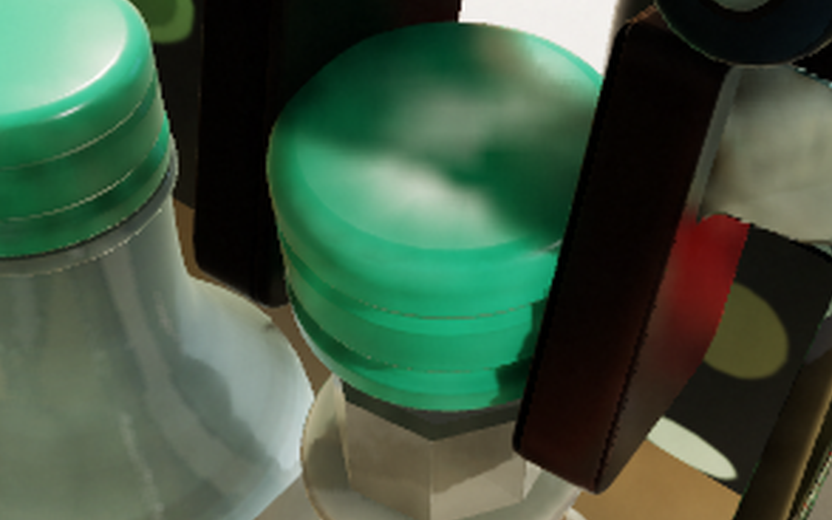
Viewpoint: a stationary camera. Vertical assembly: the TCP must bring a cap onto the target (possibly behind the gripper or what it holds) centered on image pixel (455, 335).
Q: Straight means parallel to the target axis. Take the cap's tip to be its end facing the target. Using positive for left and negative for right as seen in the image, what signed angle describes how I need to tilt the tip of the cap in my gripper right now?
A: 2°
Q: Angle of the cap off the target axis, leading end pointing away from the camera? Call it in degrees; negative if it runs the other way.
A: 3
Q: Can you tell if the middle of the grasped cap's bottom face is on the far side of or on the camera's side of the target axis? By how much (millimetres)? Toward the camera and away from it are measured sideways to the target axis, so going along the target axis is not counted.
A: Camera's side, 0.2 mm
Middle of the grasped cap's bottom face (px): (462,272)
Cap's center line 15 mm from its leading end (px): (459,145)
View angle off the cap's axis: 37°
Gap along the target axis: 8.5 mm
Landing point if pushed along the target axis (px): (460,337)
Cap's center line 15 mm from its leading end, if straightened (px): (468,137)
